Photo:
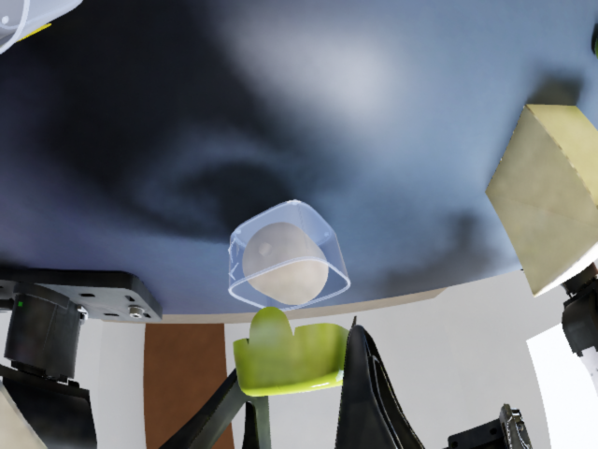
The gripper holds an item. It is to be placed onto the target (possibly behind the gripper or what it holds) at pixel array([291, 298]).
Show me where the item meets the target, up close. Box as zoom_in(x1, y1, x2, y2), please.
zoom_in(220, 240, 390, 410)
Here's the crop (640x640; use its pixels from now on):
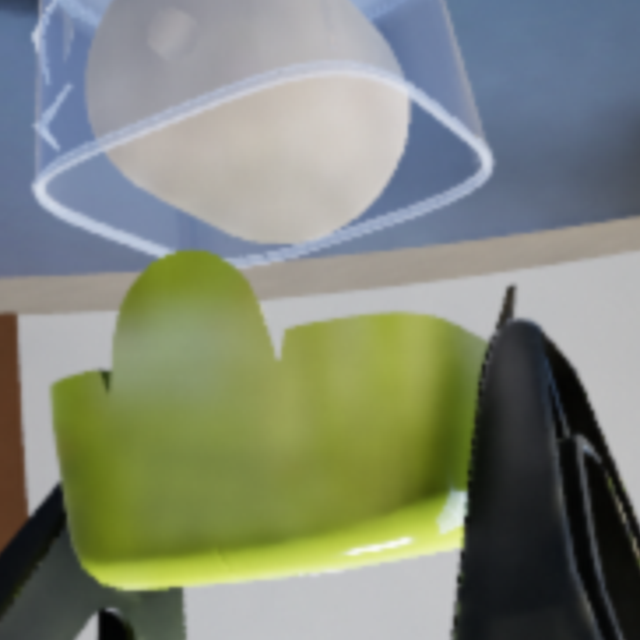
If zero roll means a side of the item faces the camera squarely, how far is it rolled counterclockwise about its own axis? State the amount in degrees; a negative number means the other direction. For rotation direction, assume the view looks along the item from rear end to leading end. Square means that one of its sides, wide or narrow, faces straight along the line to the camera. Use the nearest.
23
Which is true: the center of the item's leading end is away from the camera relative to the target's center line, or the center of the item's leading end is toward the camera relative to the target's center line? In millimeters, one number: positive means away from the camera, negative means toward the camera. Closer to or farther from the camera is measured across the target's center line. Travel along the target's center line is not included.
0
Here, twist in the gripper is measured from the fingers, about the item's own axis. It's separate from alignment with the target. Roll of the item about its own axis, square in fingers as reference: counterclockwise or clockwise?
clockwise
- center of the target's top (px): (270, 218)
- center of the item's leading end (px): (280, 299)
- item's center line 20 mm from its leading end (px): (305, 474)
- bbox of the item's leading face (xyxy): [136, 240, 385, 339]
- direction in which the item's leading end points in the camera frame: [-0.14, -0.81, 0.58]
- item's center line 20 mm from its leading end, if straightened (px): (306, 474)
